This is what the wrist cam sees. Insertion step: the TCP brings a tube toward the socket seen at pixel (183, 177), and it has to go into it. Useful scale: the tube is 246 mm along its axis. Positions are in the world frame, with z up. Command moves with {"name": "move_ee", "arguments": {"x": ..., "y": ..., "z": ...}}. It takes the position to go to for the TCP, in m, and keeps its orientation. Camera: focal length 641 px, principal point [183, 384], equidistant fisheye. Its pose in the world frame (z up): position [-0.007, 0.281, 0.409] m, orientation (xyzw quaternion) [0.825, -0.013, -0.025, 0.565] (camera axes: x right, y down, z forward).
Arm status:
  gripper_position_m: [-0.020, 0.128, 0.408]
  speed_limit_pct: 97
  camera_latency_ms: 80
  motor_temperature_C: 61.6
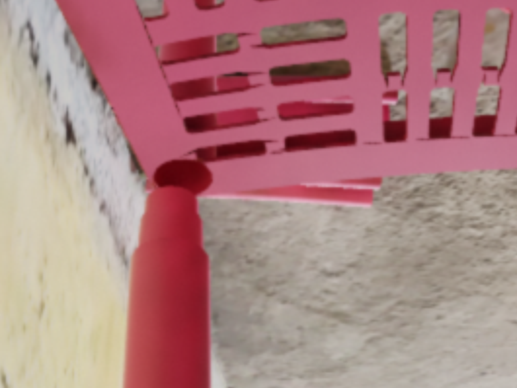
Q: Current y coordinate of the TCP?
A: 0.128
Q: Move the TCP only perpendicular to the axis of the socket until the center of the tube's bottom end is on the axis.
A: {"name": "move_ee", "arguments": {"x": -0.017, "y": 0.118, "z": 0.408}}
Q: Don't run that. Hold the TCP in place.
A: {"name": "move_ee", "arguments": {"x": -0.020, "y": 0.128, "z": 0.408}}
